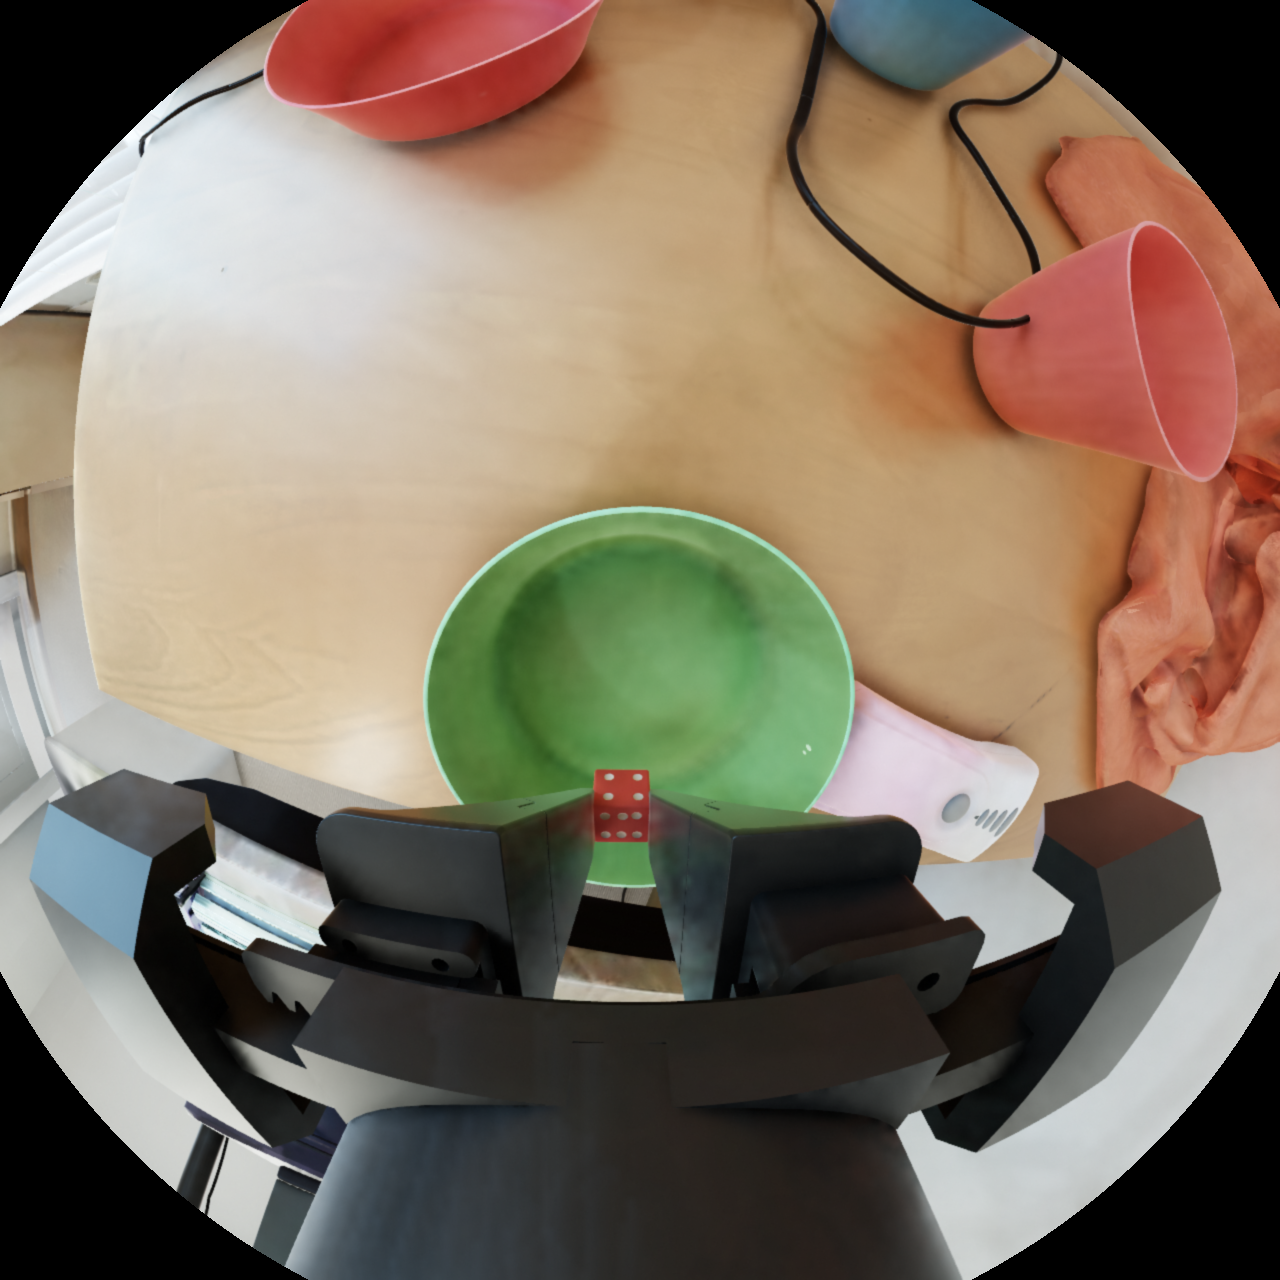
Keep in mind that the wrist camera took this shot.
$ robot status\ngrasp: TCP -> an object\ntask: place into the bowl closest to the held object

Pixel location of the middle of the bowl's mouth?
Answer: (641, 737)
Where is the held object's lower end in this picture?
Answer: (621, 787)
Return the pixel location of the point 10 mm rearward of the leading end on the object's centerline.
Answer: (621, 812)
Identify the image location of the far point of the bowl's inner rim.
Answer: (644, 884)
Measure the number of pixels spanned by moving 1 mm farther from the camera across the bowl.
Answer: 3.2
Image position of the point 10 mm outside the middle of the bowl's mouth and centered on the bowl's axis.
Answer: (643, 758)
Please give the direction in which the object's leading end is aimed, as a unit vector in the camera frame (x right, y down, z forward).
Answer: [-0.02, -0.44, 0.90]
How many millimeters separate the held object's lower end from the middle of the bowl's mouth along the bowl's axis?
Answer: 1.7 mm
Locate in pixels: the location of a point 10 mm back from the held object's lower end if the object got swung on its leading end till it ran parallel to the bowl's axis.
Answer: (621, 810)
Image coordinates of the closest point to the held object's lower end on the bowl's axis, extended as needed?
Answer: (641, 740)
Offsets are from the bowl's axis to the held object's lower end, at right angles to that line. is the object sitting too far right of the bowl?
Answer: no
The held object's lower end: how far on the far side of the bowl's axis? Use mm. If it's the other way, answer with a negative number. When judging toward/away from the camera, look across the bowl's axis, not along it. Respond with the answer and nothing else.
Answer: 15.2
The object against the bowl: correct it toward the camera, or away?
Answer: toward the camera
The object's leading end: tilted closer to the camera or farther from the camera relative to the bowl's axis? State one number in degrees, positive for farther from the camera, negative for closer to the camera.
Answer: -5.6
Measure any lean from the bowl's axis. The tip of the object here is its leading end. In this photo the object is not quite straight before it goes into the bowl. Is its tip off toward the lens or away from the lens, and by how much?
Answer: Toward the lens, 5.6°
